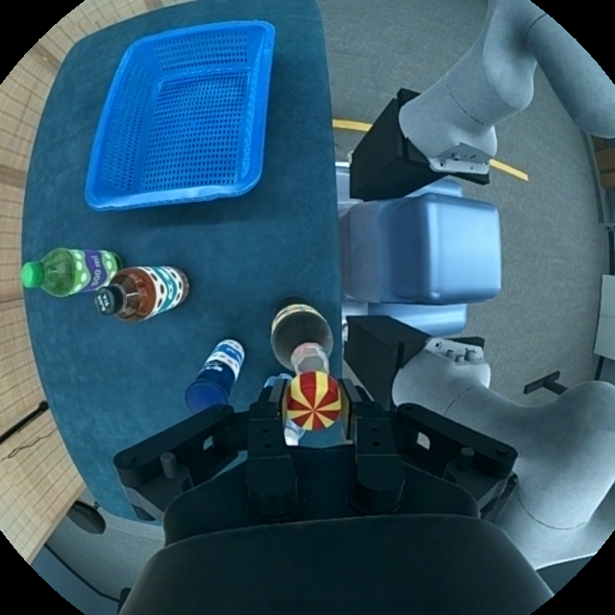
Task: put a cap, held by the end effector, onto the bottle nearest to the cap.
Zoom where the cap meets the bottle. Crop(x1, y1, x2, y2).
crop(250, 330, 370, 450)
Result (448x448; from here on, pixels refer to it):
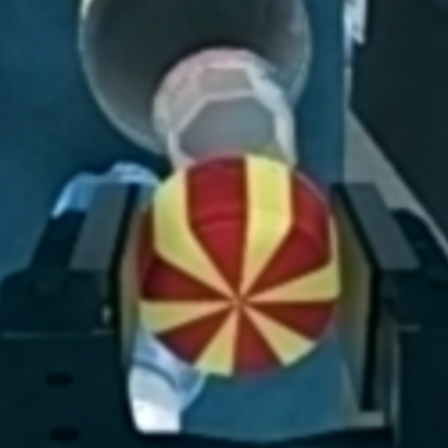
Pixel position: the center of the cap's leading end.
x=236, y=241
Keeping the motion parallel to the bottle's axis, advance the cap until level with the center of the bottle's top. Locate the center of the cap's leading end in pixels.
x=209, y=151
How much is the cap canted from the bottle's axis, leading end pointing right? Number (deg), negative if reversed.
7
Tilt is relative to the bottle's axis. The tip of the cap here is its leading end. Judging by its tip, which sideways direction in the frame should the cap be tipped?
Left
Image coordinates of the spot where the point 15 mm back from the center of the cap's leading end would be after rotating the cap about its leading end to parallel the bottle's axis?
x=250, y=287
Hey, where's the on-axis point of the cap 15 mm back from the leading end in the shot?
x=238, y=291
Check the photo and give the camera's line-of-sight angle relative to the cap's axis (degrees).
30°
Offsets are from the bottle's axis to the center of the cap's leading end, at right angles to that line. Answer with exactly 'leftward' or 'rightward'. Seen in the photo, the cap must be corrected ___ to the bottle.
rightward
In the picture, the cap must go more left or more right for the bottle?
More right
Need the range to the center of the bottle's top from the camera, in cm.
19.5 cm
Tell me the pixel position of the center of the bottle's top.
x=234, y=149
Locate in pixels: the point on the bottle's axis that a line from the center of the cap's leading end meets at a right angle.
x=267, y=238
